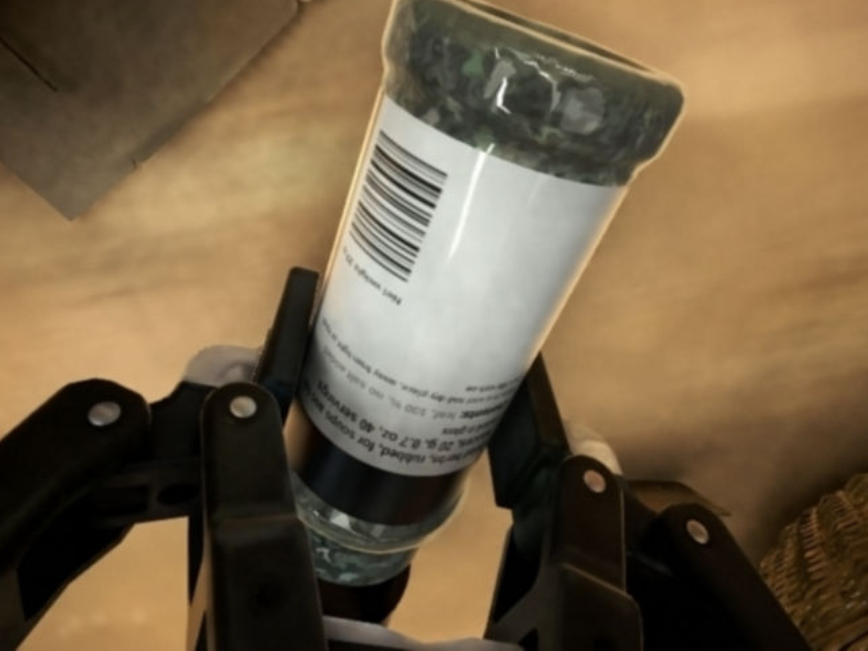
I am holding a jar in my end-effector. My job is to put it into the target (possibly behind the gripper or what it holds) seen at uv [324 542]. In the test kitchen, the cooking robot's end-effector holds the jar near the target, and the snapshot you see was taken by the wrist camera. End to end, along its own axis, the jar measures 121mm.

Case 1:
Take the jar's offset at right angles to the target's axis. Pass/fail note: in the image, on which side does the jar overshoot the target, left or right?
Right

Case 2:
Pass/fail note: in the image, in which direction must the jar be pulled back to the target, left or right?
Left

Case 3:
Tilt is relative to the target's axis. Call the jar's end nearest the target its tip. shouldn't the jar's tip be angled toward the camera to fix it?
yes
